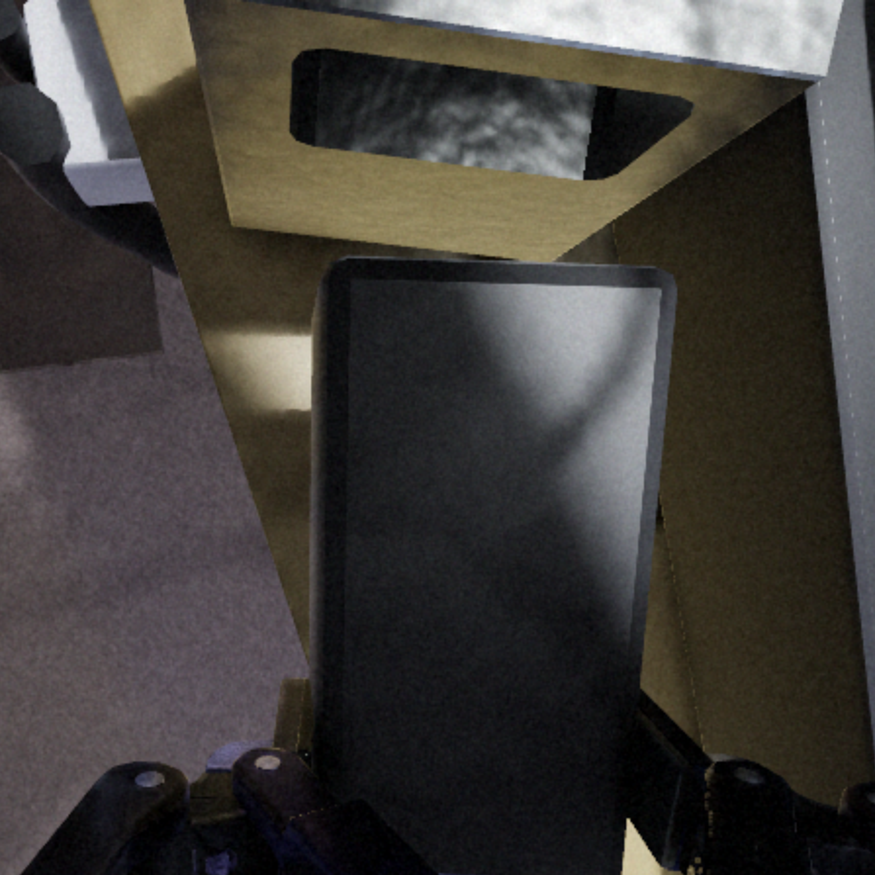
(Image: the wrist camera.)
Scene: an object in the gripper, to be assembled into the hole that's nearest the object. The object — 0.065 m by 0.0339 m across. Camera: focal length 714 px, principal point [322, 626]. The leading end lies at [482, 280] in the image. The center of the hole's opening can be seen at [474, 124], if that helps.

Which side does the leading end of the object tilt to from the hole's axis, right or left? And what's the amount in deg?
5° left

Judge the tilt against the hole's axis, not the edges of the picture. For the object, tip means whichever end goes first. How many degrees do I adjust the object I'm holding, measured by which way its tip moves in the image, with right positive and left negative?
5°

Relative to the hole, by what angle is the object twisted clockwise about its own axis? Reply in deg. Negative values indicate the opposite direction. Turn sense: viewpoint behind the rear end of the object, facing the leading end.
0

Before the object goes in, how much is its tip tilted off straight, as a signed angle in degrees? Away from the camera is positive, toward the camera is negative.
+3°

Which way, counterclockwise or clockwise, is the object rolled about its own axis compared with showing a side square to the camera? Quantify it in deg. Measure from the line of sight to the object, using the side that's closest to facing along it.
15° clockwise

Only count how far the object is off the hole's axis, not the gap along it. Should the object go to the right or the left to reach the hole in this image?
The left

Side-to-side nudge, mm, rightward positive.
-5.2 mm

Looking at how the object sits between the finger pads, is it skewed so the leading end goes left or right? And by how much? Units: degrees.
1° left

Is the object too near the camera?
Yes

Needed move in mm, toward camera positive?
-3.0 mm
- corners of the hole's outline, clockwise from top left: [292, 43], [709, 100], [606, 183], [288, 143]
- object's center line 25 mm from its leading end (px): [475, 413]
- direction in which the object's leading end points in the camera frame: [0.01, -0.98, -0.18]
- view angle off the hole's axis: 68°
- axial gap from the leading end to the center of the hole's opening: 27.8 mm
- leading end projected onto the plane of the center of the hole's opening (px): [503, 117]
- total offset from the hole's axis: 6.0 mm
